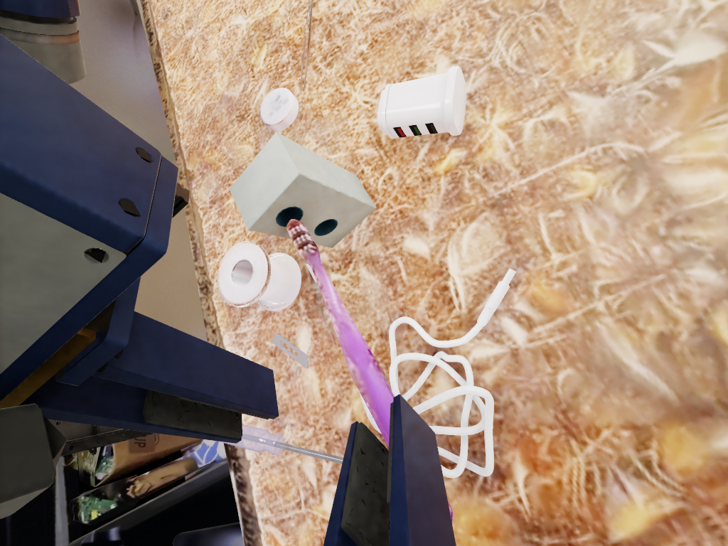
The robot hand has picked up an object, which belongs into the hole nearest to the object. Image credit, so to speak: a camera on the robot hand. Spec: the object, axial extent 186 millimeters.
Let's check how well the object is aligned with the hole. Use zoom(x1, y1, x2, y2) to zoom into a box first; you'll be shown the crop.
zoom(230, 200, 330, 300)
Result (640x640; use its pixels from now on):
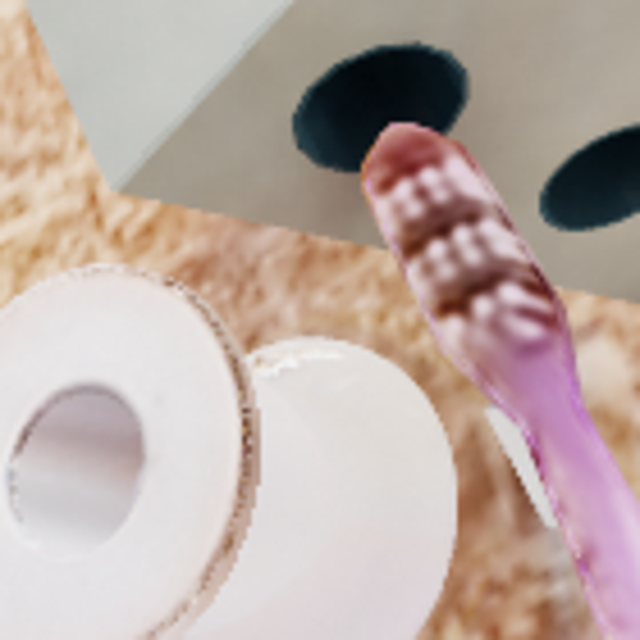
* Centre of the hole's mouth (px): (380, 111)
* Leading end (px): (404, 144)
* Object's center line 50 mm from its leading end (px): (592, 518)
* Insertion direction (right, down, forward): [-0.46, -0.81, 0.36]
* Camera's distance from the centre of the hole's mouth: 24.4 cm
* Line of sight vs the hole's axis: 55°
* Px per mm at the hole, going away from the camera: 5.6
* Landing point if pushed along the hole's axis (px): (393, 122)
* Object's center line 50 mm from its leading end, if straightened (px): (609, 539)

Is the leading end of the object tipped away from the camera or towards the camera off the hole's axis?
Away

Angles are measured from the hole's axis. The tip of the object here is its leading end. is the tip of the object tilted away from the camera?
yes

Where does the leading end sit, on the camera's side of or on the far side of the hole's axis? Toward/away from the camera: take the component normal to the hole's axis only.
Far side

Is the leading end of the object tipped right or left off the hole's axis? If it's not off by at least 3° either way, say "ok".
ok
